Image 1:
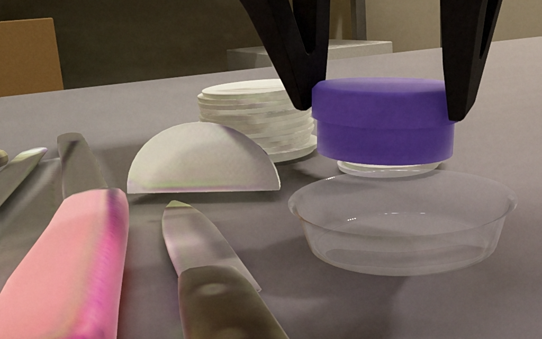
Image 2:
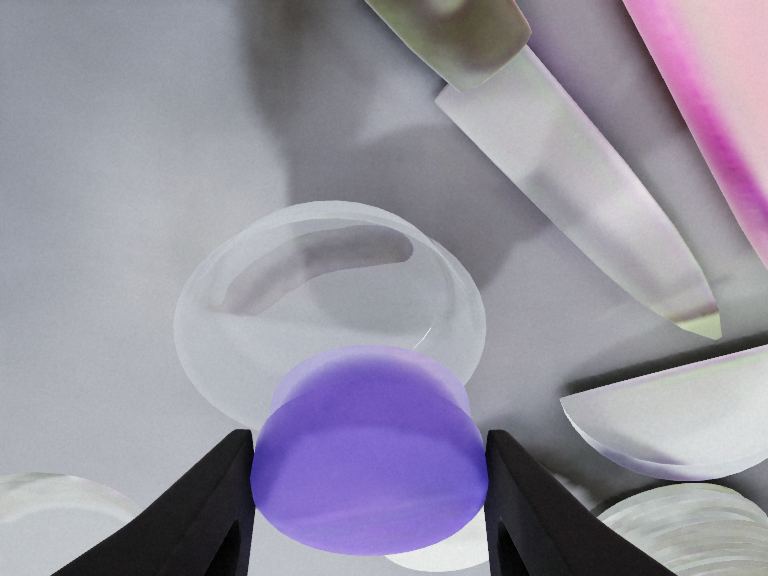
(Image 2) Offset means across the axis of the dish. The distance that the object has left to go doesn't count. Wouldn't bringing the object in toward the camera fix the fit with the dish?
Yes
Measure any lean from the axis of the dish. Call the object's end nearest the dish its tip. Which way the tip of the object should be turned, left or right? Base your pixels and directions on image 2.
It should be turned to the left.
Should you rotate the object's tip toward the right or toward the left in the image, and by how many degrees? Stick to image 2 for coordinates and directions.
Toward the left, 3°
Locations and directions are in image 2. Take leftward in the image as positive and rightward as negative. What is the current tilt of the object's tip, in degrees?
-3°
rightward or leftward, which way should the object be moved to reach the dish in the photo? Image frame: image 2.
leftward
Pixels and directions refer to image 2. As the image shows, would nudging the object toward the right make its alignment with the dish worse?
Yes
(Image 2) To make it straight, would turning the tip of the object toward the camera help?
No
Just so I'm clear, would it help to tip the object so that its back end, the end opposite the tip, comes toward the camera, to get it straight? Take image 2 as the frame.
Yes
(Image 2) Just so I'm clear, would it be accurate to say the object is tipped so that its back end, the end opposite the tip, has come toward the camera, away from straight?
No
